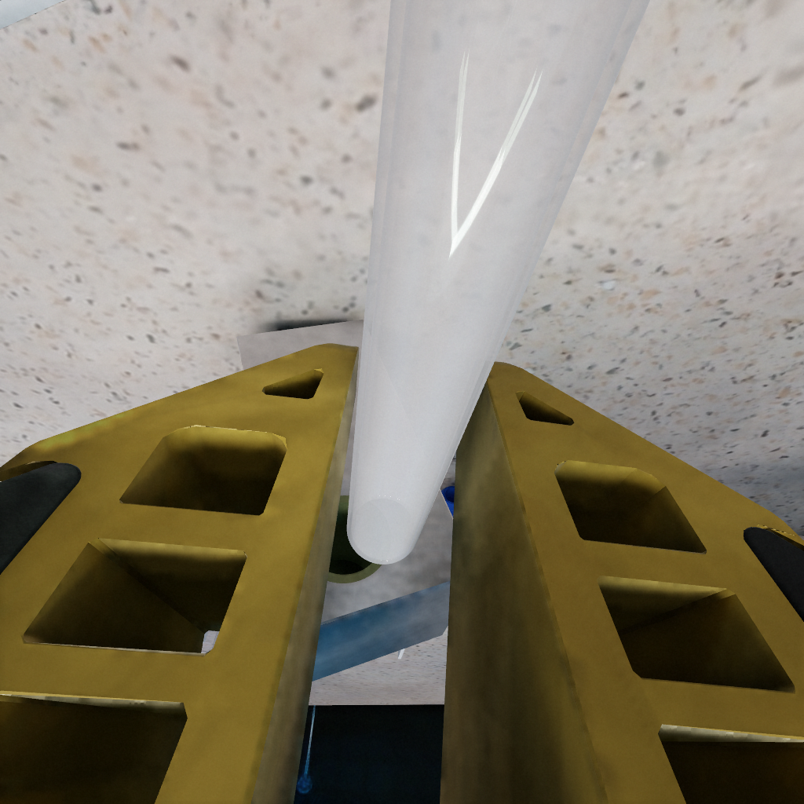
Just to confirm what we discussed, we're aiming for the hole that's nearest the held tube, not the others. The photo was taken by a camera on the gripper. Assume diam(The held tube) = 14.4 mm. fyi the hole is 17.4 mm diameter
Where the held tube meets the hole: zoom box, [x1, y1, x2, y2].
[190, 410, 540, 760]
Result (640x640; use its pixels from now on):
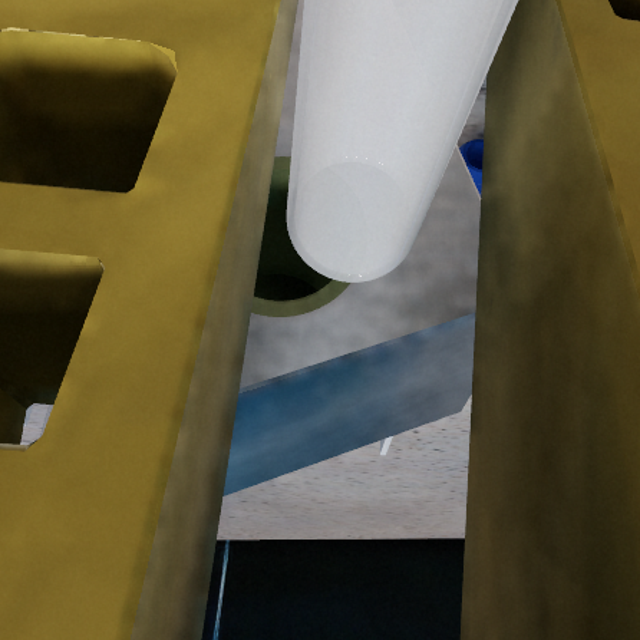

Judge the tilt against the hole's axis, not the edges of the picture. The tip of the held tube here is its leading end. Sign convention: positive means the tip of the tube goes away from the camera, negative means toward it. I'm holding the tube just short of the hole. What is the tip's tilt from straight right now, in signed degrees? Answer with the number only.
6.0

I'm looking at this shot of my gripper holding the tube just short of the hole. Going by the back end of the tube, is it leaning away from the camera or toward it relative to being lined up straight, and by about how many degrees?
Toward the camera, 6.0°

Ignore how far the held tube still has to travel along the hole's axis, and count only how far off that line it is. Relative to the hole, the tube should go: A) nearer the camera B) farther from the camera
B

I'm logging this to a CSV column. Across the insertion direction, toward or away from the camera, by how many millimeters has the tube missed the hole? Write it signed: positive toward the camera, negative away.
4.2
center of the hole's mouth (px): (282,231)
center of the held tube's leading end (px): (352,217)
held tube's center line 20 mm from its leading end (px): (372,137)
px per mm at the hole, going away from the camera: 7.6
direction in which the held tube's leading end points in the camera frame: [-0.12, 0.57, 0.81]
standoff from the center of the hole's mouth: 14.3 mm
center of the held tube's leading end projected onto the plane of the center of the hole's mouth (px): (342,271)
